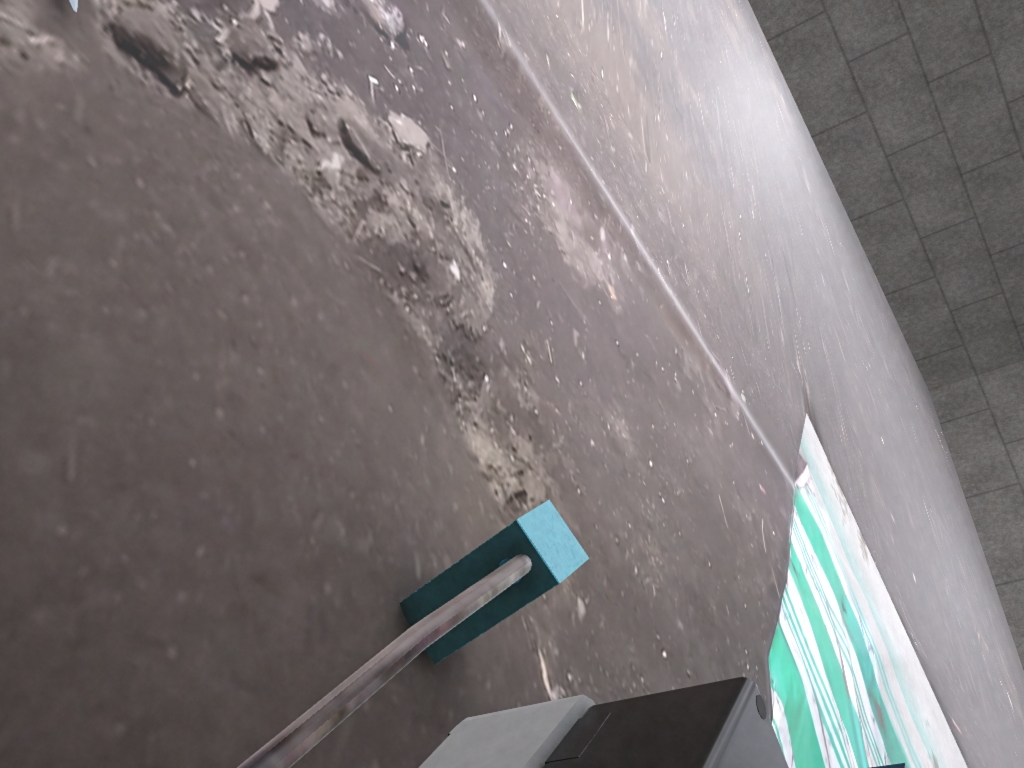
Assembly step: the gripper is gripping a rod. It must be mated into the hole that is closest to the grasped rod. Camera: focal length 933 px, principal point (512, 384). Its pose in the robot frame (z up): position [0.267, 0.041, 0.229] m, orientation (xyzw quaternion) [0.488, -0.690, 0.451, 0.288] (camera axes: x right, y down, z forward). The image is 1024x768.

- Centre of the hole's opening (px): (510, 571)
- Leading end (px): (524, 562)
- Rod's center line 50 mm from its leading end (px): (463, 608)
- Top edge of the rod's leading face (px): (524, 553)
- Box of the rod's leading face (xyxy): [516, 553, 533, 571]
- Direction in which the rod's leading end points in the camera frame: [0.41, -0.13, 0.90]
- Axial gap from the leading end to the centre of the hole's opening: 0 mm
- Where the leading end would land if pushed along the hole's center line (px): (524, 562)
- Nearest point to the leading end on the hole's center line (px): (510, 571)
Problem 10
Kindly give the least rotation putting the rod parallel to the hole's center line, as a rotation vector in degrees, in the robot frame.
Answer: [0, 0, -1]
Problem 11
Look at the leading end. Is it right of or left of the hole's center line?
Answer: Right
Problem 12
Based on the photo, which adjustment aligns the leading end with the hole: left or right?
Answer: Left
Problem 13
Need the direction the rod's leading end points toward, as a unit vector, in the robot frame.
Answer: [0.01, -1.00, 0.00]
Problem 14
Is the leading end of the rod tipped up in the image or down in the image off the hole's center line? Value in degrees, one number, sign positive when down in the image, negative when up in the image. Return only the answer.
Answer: -1
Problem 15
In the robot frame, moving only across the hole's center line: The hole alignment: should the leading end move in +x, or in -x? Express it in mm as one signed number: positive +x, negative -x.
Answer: -2
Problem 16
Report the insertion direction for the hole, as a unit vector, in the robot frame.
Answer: [0.00, -1.00, 0.00]
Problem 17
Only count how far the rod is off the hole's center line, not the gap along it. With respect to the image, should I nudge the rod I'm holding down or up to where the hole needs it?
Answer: down
